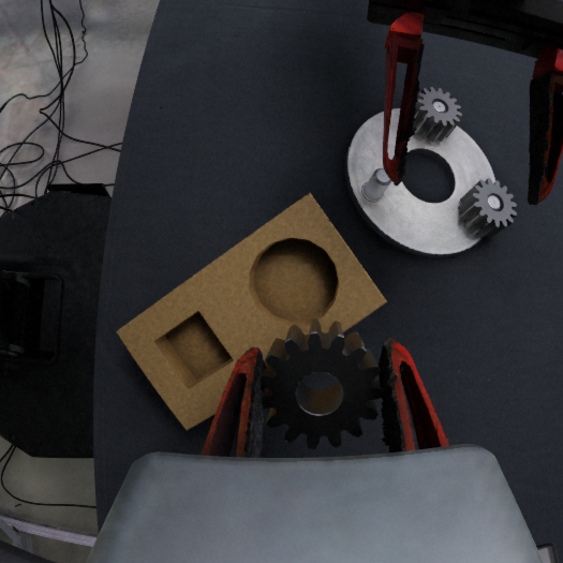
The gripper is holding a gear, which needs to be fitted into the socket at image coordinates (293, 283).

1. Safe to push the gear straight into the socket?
No. Shift the gear 13.1 mm left and 30.0 mm toward the top of the picture. Then slide it straight in.
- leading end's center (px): (319, 371)
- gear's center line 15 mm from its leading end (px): (319, 384)
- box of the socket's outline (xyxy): [249, 238, 338, 326]
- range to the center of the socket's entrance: 20.2 cm
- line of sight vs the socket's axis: 7.3°
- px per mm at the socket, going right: 2.1
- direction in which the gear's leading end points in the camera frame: [0.02, 0.07, 1.00]
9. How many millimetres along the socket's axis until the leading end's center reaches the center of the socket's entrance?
Can't tell exactly when looking along the axis: about 31 to 52 mm. A side view would settle it.
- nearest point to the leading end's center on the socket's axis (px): (284, 295)
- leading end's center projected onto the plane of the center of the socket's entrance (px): (320, 343)
